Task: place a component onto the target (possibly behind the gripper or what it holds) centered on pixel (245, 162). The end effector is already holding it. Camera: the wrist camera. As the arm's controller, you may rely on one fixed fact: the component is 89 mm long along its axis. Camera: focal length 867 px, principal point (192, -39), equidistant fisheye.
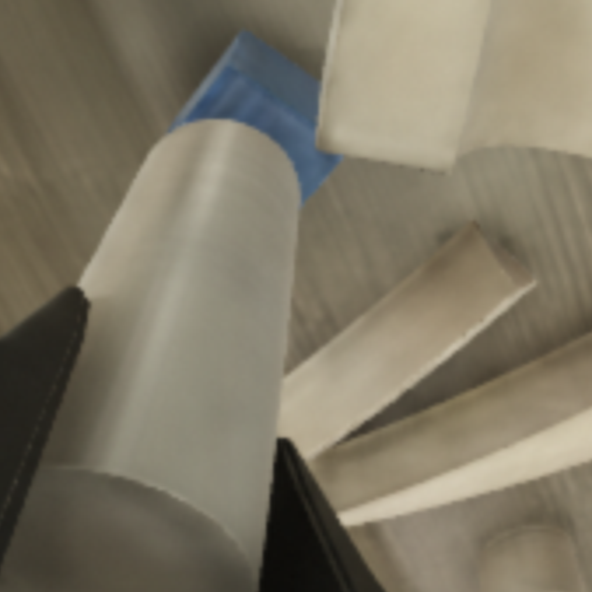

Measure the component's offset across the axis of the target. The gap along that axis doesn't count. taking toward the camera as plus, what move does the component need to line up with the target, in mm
+1.6 mm
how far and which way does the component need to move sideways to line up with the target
3.0 mm right
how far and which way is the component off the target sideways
3.0 mm left
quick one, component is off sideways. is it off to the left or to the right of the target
to the left
